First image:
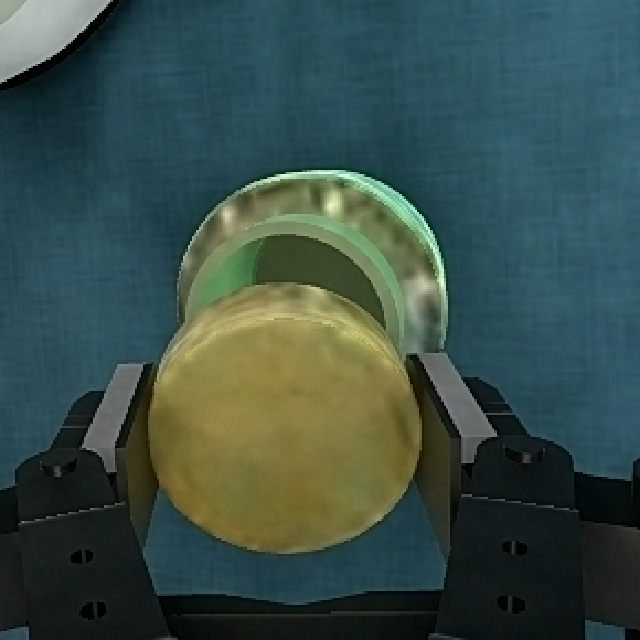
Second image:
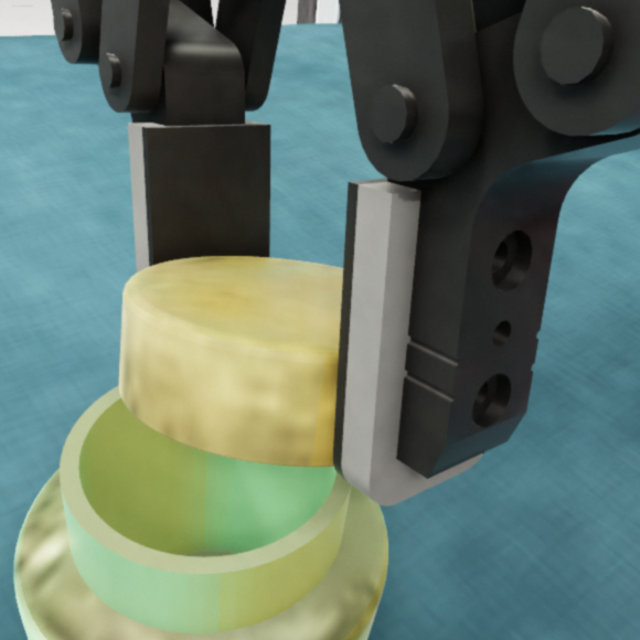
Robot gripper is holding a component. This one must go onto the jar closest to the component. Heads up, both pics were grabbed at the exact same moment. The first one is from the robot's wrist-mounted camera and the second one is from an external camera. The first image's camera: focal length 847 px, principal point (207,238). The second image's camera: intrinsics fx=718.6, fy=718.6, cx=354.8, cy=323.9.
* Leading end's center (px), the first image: (280,398)
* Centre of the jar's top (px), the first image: (288,329)
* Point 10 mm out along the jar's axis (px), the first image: (277,342)
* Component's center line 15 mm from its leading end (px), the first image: (283,443)
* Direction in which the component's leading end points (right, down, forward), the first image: [0.06, -0.33, 0.94]
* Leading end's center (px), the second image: (282,389)
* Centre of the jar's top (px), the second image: (213,451)
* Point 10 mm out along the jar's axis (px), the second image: (214,400)
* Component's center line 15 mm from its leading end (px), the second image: (294,294)
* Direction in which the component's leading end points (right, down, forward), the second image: [-0.14, 0.95, 0.29]
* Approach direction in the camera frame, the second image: [-0.13, 0.81, 0.57]
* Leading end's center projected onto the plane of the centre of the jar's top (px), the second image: (279,424)
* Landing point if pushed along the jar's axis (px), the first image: (288,387)
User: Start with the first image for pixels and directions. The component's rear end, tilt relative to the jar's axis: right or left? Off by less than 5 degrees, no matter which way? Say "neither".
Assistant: Right
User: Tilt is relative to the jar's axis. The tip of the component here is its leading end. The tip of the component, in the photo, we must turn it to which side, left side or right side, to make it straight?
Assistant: right
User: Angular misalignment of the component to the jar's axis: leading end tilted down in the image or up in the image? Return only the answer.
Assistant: Up
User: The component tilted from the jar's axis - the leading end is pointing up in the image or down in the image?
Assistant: Up
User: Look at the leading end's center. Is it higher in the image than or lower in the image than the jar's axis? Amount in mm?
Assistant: Lower, 12 mm
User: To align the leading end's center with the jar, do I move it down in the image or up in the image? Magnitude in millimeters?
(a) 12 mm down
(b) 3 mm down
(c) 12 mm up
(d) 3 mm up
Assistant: c
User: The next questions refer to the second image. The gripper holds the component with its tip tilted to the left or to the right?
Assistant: The tip is tilted to the left.
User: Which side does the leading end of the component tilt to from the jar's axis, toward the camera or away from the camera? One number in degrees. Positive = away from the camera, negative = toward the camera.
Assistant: -17
